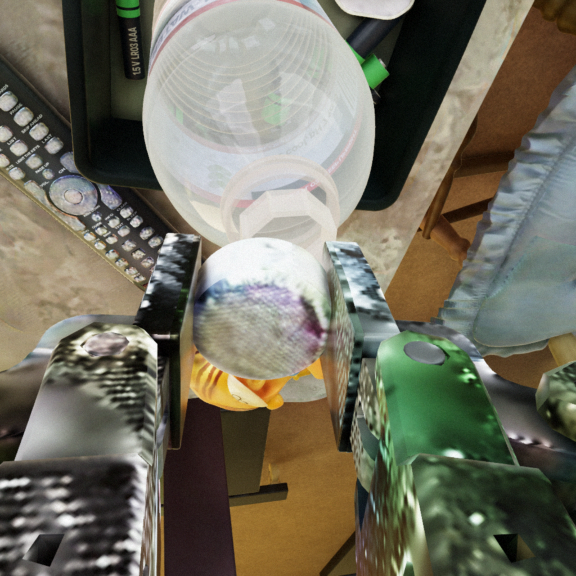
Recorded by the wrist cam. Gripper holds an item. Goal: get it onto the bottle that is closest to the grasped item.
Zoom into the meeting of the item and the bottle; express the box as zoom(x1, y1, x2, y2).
zoom(120, 160, 390, 430)
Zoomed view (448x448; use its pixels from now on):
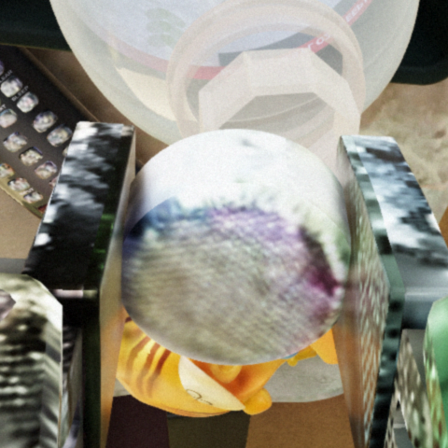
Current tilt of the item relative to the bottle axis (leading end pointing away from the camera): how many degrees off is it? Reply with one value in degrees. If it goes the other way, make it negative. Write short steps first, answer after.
If it were straight, the item would be seen about 46° from end-on
It's seen about 37° from end-on
Its back end leans 46 - 37 = 9° nearer to the camera, so its leading end points further from the camera
Answer: 9
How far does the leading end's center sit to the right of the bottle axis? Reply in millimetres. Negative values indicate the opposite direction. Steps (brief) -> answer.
Leading end at (236, 226), bottle at (282, 147)
Gap along the axis ≈ 13.7 mm
Pushed straight on, it lands at (223, 150)
Its miss has a component of 58.2 px to the left
Scale that way ≈ 7.74 px/mm
Offset = 58.2 / 7.74 = 7.5 mm
Answer: -7.5
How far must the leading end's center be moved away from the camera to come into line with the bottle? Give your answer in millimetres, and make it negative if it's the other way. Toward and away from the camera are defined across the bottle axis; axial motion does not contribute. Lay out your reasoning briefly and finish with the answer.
Leading end at (236, 226), bottle at (282, 147)
Gap along the axis ≈ 13.7 mm
Pushed straight on, it lands at (223, 150)
Its miss has a component of 9.1 px nearer to the camera
Scale that way ≈ 5.84 px/mm
Offset = 9.1 / 5.84 = 1.6 mm
Answer: 1.6
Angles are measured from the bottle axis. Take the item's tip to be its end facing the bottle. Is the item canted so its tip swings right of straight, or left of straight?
Right
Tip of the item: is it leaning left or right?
Right.
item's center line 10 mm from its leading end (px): (236, 282)
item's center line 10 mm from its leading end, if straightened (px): (247, 291)
